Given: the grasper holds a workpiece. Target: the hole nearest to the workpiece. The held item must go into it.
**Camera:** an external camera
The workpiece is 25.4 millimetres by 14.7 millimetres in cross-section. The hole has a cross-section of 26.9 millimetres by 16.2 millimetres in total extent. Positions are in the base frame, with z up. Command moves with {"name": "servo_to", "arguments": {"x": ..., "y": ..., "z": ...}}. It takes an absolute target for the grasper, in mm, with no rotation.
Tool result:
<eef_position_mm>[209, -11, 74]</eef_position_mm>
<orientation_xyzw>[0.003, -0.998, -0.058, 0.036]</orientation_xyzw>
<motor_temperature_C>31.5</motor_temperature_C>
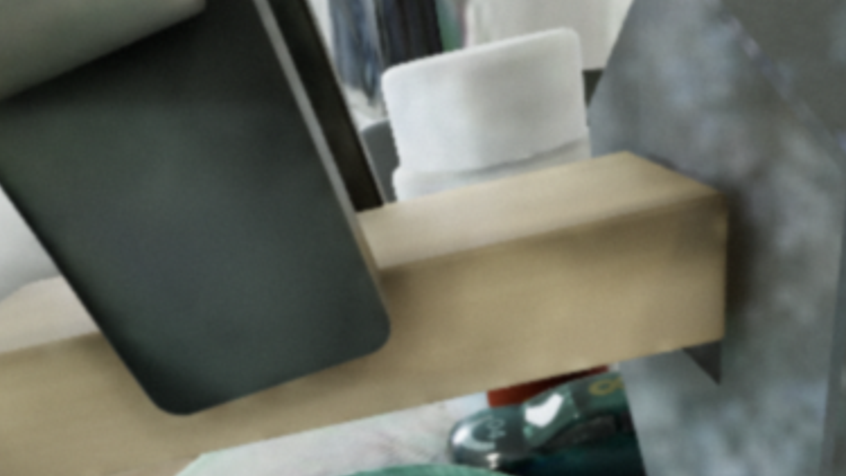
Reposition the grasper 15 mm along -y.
{"name": "servo_to", "arguments": {"x": 209, "y": -26, "z": 74}}
